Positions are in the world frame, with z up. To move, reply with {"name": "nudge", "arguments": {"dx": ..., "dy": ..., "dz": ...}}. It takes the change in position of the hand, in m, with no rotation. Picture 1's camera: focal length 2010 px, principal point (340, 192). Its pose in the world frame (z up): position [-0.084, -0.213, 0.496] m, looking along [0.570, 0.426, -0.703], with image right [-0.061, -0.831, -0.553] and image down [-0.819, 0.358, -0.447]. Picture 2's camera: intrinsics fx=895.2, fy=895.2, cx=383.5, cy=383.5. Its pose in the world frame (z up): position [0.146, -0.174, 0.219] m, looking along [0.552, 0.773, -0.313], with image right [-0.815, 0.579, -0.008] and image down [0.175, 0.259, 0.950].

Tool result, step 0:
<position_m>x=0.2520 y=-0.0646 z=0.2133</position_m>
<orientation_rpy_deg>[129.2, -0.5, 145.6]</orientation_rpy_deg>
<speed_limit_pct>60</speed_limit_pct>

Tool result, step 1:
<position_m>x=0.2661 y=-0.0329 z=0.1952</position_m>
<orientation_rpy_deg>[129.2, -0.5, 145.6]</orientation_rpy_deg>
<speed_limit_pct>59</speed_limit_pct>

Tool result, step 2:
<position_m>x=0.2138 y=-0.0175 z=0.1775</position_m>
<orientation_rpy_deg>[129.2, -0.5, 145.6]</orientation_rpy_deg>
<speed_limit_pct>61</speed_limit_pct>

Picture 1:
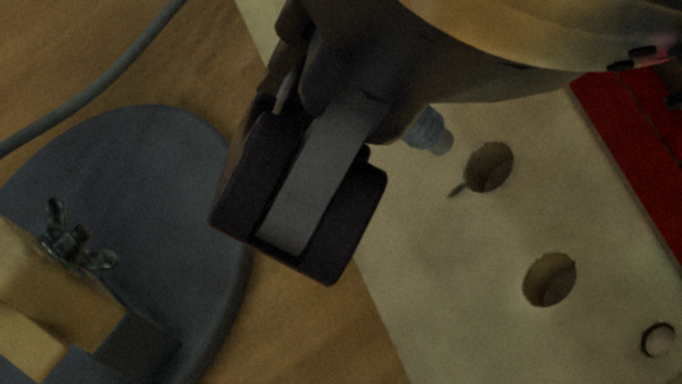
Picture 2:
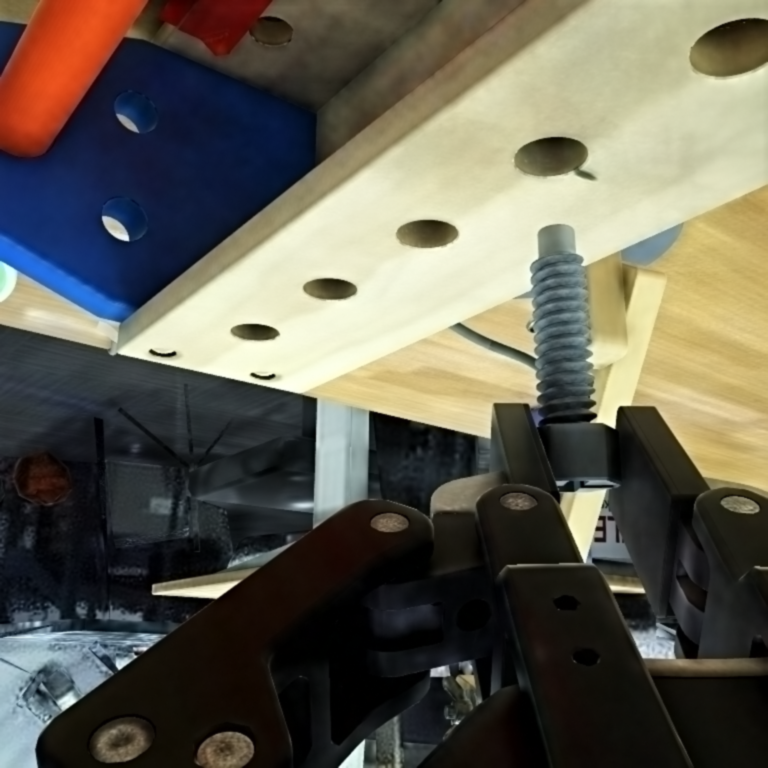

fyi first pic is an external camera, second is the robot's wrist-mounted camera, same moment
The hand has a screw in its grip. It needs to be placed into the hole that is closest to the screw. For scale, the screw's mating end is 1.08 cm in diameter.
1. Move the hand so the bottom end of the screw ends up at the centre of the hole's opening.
{"name": "nudge", "arguments": {"dx": -0.0023, "dy": -0.0055, "dz": -0.0128}}
